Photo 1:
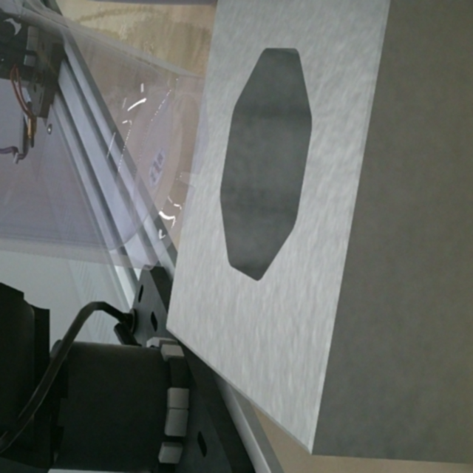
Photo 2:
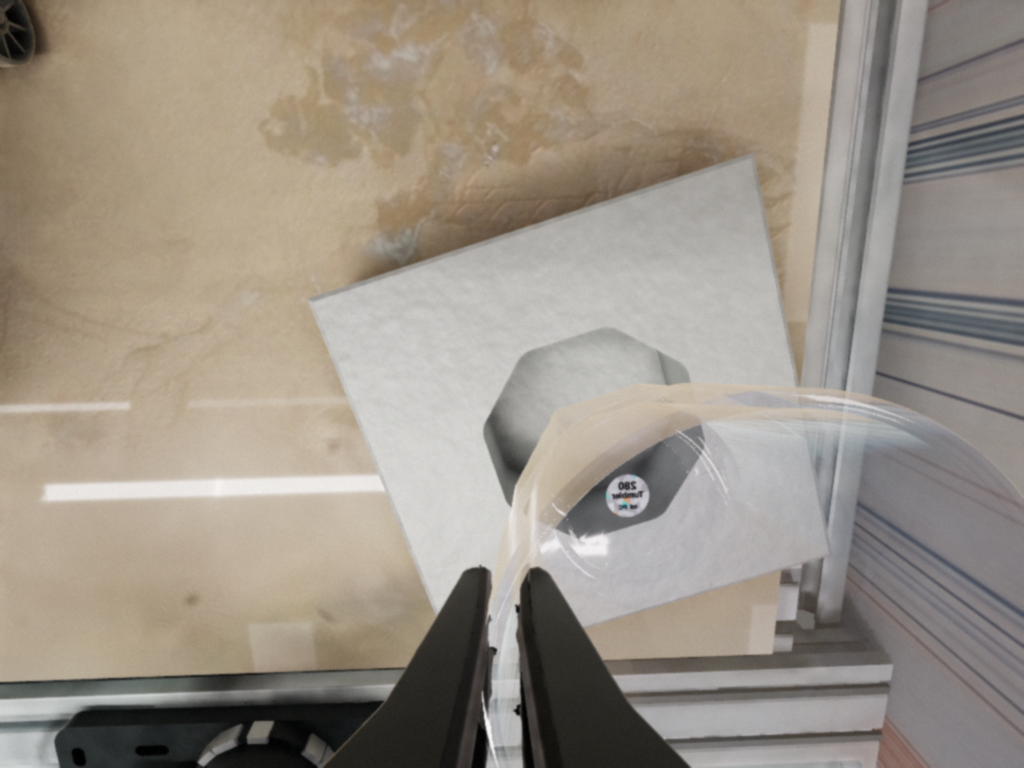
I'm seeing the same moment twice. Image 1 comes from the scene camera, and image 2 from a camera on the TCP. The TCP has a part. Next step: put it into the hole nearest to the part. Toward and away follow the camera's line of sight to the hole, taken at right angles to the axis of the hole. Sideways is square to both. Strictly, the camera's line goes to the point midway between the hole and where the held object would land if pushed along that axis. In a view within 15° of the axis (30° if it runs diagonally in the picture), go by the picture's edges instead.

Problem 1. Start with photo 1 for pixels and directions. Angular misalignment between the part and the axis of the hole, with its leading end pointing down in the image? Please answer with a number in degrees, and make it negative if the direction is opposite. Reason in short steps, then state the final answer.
Leading end at (166, 170)
50 mm back along its center line: (9, 127)
If it were straight, that would be at (3, 147)
The difference has a component of 20.4 px up in the image
At about 3.42 px/mm, that's 20.4 / 3.42 = 6.0 mm
Its tail end leans asin(6.0 / 50) = 7° that way, so its leading end points down in the image
So: +7
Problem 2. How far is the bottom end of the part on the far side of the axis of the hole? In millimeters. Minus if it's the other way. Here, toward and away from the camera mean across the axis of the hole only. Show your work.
Photo 1: leading end at (166, 170), hole at (261, 161)
Photo 2: leading end at (624, 492), hole at (595, 438)
Let g be the gap along the axis, d the offset away from photo 1's camera, and s the offset downward in photo 1
s ≈ 6.8 mm
In photo 1 it looks 28.7 mm out along the axis: 0.94 g + 0.35 d = 28.7
In photo 2 it looks 0.2 mm across the axis (right is positive): -0.99 d - 0.13 s = 0.2
Solving: g = 30.9 mm, d = -1.1 mm
So: -1.1
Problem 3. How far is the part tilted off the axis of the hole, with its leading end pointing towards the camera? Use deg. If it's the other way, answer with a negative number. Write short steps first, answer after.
If it were straight, the part would be seen about 74° from end-on
It's seen about 71° from end-on
Its tail end leans 74 - 71 = 3° towards the camera, so its leading end points away from the camera
So: -3
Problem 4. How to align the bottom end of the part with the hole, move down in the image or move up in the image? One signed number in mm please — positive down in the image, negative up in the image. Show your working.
Leading end at (166, 170), hole at (261, 161)
Gap along the axis ≈ 31.1 mm
Pushed straight in, it lands at (259, 183)
Its miss has a component of 21.4 px down in the image
Scale that way ≈ 3.15 px/mm
Offset = 21.4 / 3.15 = 6.8 mm
So: -6.8
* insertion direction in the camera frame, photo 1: [0.93, 0.12, 0.34]
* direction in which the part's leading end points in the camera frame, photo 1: [0.89, 0.23, 0.39]
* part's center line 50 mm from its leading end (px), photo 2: (683, 566)
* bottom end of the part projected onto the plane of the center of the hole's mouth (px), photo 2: (604, 454)
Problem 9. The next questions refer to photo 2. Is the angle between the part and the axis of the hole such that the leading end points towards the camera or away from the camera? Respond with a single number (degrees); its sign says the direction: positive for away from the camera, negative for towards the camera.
+6
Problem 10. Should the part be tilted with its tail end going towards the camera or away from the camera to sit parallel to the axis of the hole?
away
